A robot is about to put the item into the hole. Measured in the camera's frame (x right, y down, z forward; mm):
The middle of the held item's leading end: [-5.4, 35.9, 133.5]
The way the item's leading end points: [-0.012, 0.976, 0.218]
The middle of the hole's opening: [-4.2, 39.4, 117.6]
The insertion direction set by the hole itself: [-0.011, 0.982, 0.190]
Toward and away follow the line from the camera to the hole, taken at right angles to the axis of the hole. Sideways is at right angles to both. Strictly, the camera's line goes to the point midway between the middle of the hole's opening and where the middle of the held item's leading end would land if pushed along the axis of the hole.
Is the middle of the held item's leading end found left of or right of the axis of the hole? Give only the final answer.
left

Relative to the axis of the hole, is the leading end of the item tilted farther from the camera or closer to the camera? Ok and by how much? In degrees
2° farther

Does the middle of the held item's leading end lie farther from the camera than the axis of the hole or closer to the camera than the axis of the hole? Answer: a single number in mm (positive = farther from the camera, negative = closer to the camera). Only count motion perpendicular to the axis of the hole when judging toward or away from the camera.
16.4

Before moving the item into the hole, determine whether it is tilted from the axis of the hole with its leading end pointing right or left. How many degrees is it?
0°
